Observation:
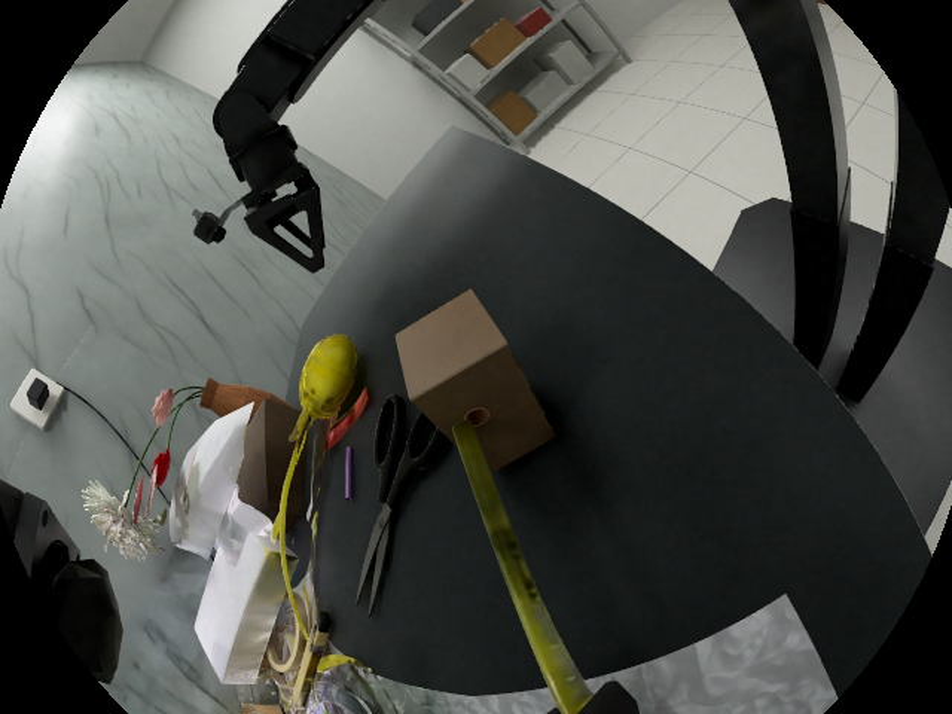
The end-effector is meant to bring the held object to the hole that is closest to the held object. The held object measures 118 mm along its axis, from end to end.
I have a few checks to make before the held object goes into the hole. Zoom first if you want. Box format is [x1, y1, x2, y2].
[390, 390, 540, 540]
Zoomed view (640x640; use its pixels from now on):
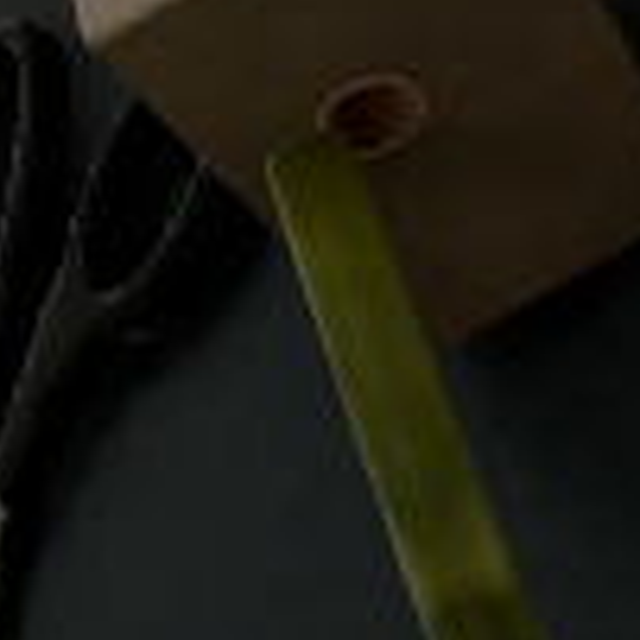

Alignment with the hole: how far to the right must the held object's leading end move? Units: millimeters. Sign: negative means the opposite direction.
6

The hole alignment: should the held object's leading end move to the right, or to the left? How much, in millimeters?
right, 6 mm

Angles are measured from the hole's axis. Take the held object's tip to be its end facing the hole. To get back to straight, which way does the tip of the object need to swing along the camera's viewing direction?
Away from the camera

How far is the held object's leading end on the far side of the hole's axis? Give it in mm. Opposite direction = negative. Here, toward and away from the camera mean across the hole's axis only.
-2

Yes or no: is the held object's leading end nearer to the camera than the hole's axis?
yes

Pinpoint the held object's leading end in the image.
x=304, y=147

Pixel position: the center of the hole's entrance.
x=371, y=118

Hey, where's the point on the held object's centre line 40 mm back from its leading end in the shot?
x=470, y=582

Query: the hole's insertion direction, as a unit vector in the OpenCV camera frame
[-0.30, -0.59, 0.75]

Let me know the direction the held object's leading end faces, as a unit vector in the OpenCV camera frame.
[-0.31, -0.66, 0.68]

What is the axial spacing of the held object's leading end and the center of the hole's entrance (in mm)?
2 mm

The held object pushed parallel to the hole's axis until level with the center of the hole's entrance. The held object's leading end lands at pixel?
x=298, y=133

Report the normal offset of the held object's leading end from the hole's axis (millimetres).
6 mm
